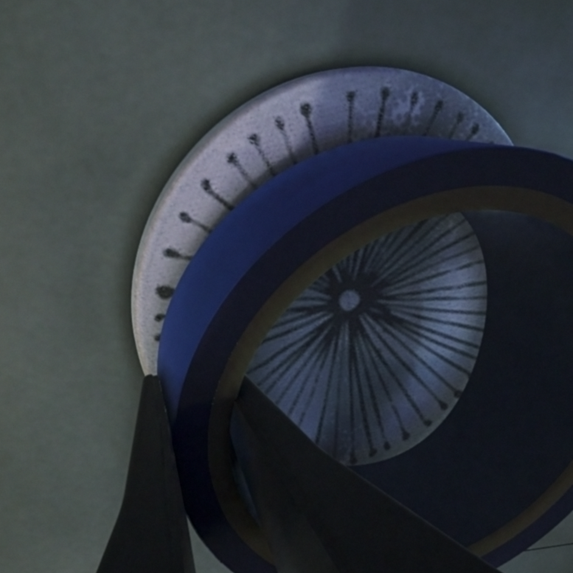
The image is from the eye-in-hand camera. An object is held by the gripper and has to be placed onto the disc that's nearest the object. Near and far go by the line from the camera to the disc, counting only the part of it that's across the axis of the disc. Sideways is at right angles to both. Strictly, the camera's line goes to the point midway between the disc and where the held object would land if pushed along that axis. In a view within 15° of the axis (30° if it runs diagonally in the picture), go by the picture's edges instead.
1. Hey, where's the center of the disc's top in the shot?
(351, 300)
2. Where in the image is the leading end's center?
(370, 350)
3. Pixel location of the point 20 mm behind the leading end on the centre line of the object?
(423, 398)
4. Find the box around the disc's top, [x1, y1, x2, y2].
[133, 65, 540, 481]
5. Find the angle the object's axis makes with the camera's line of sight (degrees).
41°
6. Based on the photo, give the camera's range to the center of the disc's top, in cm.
12.6 cm
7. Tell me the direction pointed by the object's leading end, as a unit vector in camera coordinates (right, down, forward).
[-0.19, -0.31, 0.93]
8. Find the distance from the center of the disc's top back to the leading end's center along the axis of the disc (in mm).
8.0 mm
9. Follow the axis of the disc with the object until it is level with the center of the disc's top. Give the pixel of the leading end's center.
(352, 335)
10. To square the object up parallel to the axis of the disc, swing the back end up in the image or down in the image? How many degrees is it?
Up, 1°
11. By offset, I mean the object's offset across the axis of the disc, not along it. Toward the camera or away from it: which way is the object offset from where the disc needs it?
Away
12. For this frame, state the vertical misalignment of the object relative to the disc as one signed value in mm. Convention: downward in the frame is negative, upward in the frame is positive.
-6.3 mm
